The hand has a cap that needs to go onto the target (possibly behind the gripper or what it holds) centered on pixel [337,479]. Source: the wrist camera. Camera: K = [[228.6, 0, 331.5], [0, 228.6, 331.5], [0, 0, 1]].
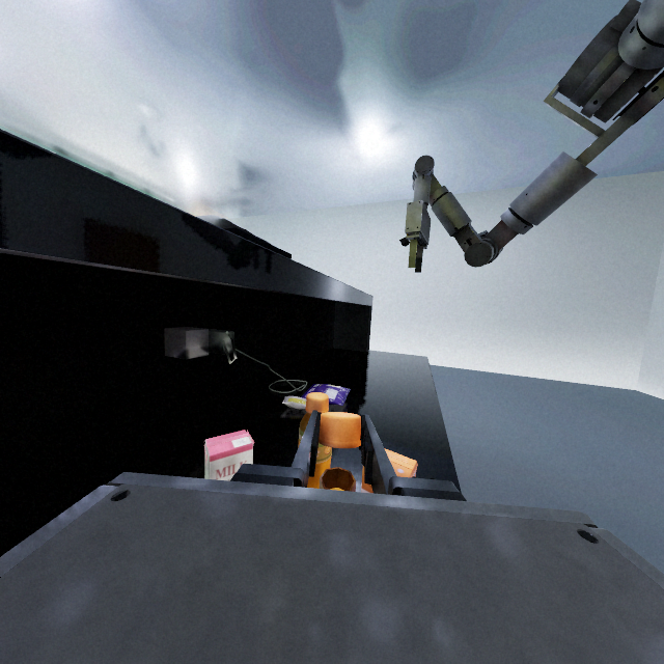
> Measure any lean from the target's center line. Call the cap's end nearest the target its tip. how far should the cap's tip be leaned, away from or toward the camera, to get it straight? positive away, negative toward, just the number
+18°
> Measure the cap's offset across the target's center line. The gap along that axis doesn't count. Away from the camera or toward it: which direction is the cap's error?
Away from the camera.
